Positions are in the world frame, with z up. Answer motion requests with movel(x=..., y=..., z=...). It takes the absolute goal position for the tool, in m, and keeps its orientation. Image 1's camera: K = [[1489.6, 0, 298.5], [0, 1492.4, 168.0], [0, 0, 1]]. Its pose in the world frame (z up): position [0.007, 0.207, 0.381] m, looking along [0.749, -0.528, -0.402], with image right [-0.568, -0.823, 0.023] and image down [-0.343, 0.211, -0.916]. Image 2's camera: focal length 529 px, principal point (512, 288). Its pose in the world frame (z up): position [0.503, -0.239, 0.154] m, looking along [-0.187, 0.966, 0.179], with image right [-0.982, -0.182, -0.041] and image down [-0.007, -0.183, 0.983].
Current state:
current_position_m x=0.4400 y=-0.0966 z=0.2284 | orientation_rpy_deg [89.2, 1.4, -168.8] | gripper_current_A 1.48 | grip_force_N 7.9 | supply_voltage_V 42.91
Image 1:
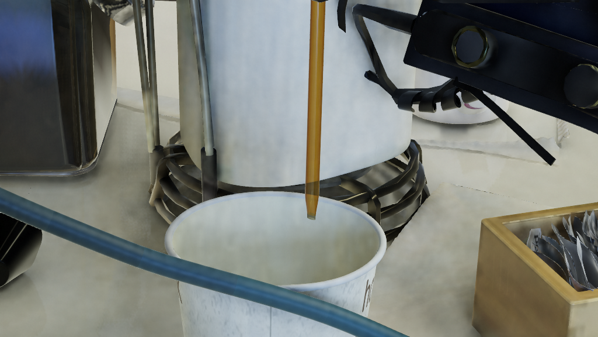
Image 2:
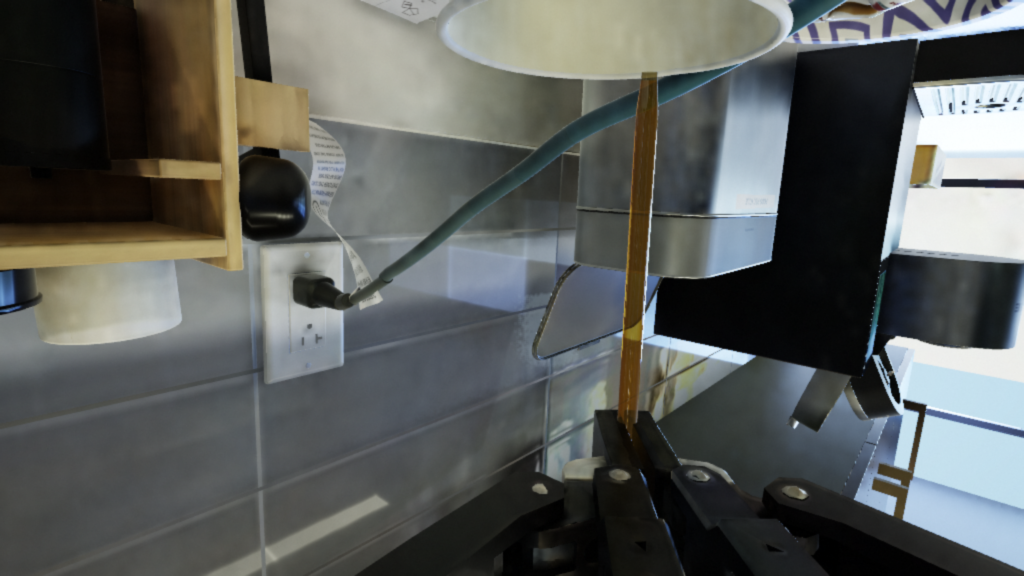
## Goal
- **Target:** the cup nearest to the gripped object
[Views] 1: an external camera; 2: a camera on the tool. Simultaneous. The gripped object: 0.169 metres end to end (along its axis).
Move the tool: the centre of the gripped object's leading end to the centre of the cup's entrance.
movel(x=0.4486, y=-0.0854, z=0.2197)

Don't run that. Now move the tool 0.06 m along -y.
movel(x=0.4400, y=-0.1566, z=0.2284)
